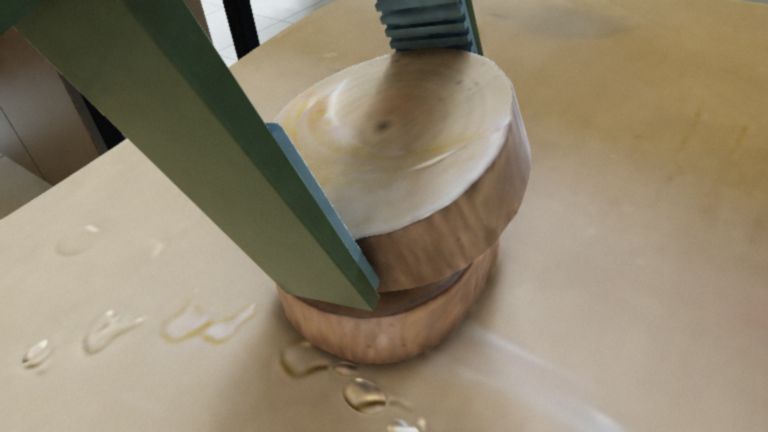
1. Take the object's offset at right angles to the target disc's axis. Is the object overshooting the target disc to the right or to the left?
right
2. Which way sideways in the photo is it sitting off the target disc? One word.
right
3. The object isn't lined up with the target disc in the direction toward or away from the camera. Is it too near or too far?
Too far
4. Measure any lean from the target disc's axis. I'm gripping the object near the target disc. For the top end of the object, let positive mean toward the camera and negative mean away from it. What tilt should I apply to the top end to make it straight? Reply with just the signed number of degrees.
-3
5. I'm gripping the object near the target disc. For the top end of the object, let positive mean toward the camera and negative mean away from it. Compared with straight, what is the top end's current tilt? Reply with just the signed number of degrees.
3
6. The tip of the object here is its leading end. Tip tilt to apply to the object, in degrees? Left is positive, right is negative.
+15°
